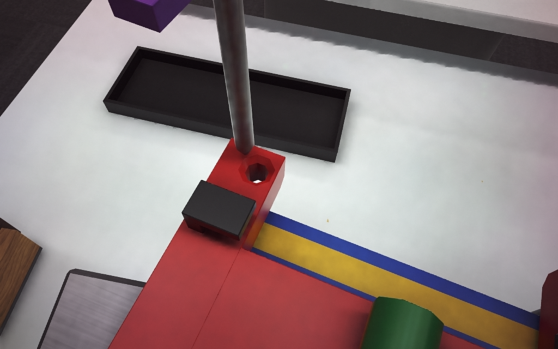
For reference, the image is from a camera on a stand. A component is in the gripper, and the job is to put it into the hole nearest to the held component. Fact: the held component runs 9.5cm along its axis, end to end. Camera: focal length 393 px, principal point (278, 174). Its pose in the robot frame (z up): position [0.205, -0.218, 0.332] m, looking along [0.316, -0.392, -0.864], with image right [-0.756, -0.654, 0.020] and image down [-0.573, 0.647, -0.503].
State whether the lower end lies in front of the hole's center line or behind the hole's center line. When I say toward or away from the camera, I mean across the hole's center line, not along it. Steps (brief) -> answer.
Lower end at (245, 152), hole at (256, 169)
Gap along the axis ≈ 1.3 mm
Pushed straight in, it lands at (245, 154)
Its miss has a component of 15.6 px away from the viewer
Scale that way ≈ 2.52 px/mm
Offset = 15.6 / 2.52 = 6.2 mm
Answer: behind
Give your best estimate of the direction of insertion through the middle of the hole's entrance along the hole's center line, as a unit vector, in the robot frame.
[0.00, 0.00, -1.00]
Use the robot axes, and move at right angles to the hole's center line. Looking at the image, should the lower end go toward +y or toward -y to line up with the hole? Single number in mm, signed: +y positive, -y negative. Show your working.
Move to the right ≈ 3.2 mm, along [-0.69, -0.73, 0.00]
Move away from the viewer ≈ -6.2 mm, along [0.73, -0.69, 0.00]
y: 3.2 × -0.73 + -6.2 × -0.69 = 1.9 mm
Answer: 1.9
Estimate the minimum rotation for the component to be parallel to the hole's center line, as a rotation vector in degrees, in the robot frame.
[0, -1, 0]
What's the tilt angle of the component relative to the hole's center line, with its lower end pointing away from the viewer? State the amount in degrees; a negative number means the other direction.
-1
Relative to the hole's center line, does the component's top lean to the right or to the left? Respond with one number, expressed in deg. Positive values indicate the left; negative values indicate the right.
1
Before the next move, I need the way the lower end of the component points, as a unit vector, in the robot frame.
[-0.02, 0.01, -1.00]
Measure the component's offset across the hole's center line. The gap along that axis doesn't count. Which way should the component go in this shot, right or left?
It should go right.
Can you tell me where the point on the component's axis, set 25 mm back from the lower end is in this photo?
(239, 102)
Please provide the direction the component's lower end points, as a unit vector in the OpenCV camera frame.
[-0.01, 0.52, 0.85]
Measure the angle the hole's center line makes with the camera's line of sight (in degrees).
31
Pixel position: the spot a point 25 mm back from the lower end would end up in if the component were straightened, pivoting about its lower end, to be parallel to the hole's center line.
(240, 104)
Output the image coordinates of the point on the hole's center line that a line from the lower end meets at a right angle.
(256, 167)
